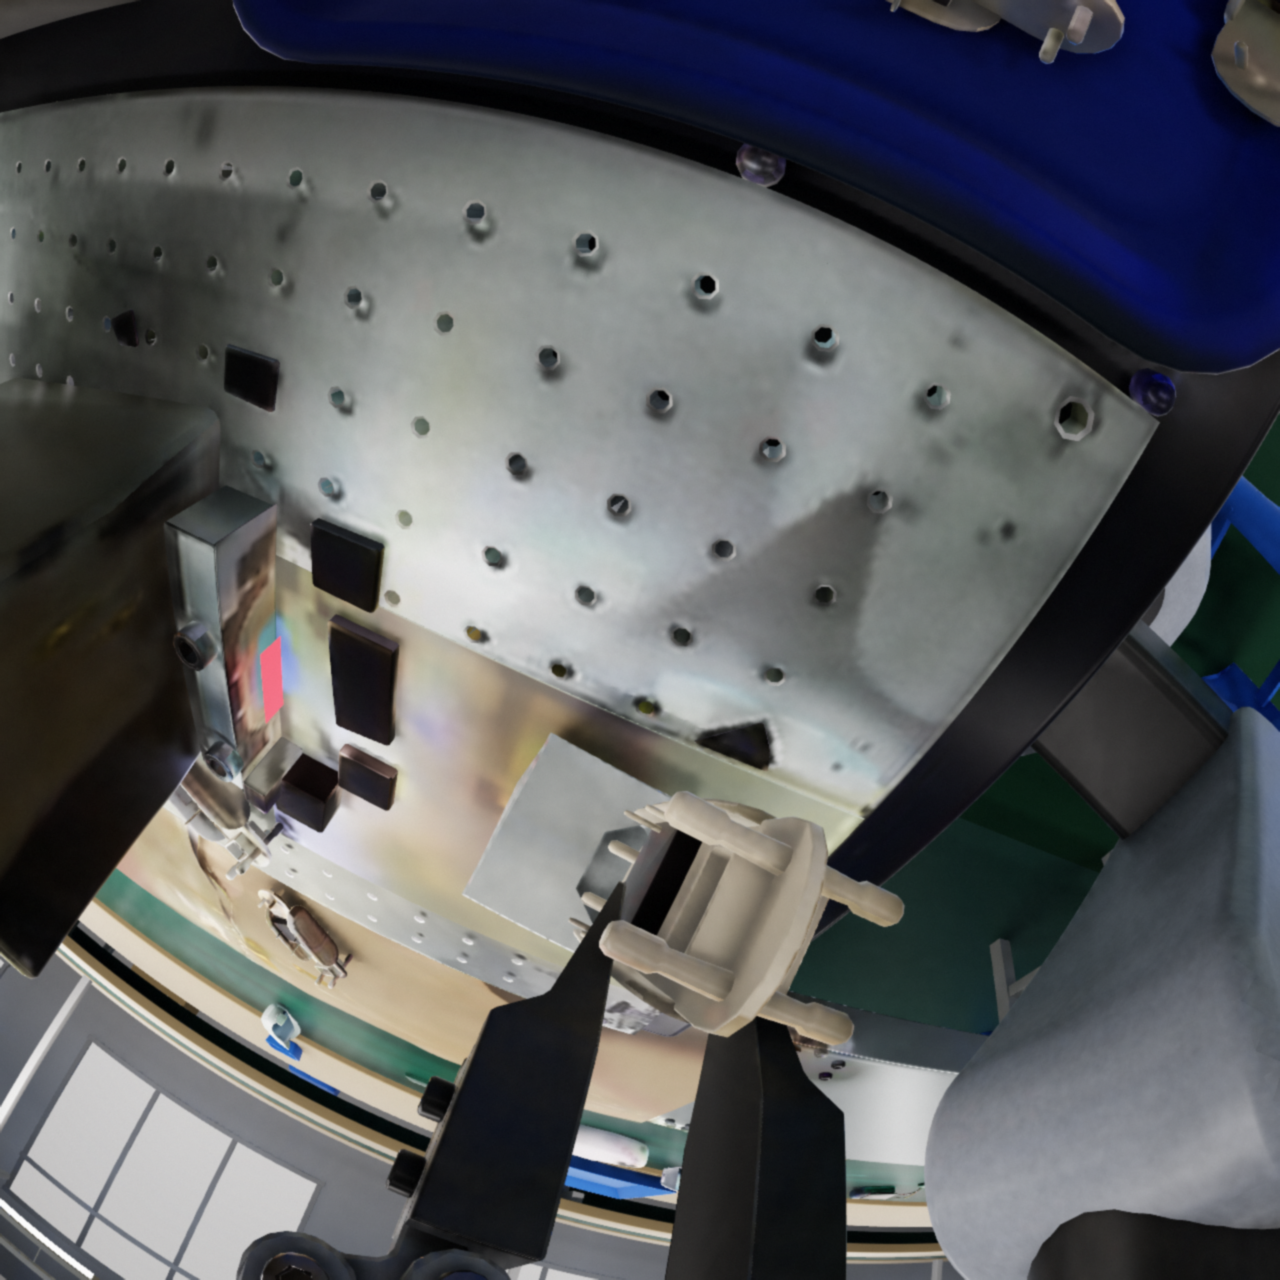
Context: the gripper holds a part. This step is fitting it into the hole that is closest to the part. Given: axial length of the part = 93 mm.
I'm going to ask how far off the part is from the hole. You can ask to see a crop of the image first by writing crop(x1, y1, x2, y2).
crop(530, 730, 850, 1050)
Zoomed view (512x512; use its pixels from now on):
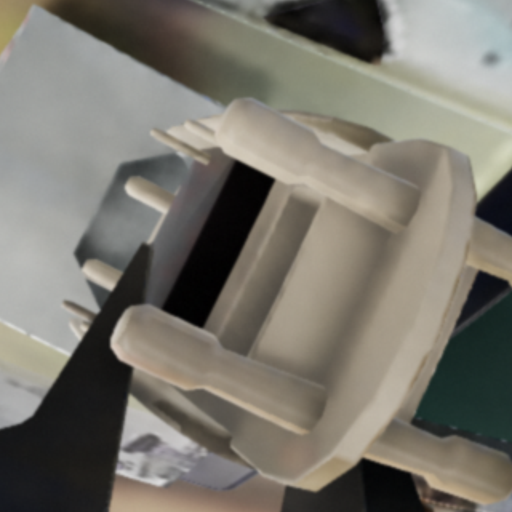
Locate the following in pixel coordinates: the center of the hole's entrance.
(151, 235)
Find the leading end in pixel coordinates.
(151, 248)
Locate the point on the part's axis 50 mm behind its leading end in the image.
(242, 277)
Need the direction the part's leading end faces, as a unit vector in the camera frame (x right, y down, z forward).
[-0.21, 0.31, 0.93]
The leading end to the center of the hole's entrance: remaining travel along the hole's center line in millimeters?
Unclear when looking along the axis: about 0 to 10 mm. A side view would help.
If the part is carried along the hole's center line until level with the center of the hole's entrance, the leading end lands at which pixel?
(148, 247)
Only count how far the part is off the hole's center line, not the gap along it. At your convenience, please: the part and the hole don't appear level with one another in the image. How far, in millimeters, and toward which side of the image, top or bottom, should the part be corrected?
Toward the top, 2 mm
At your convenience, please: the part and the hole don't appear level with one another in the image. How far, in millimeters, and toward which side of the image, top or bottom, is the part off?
Toward the bottom, 2 mm
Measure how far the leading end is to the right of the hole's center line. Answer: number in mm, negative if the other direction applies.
0
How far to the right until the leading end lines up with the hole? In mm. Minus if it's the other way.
0
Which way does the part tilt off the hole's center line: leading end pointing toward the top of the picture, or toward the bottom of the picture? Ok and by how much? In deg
0°
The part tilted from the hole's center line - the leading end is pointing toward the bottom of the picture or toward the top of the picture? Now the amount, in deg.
0°
